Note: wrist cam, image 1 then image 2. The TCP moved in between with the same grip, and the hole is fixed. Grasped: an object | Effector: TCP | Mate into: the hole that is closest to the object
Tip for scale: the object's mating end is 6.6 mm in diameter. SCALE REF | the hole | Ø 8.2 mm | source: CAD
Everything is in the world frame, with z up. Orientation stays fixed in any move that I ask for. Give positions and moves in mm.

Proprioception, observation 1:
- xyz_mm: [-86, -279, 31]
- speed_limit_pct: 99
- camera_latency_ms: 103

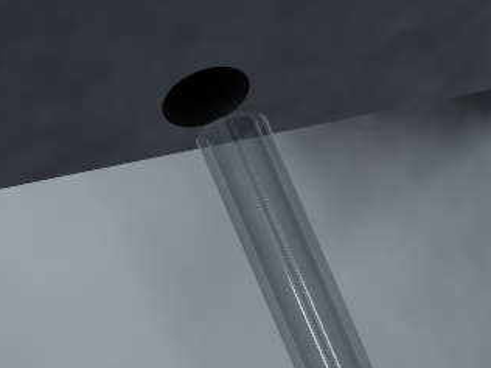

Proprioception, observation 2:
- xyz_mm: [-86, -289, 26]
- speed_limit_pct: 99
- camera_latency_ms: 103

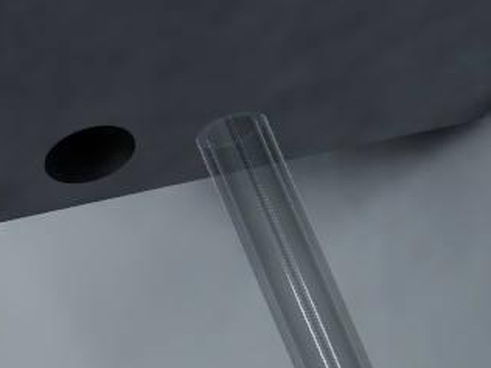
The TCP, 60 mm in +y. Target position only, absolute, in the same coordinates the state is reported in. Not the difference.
[-86, -229, 26]
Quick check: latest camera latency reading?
103 ms
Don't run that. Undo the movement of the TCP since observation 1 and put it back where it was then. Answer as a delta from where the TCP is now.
[0, 10, 5]
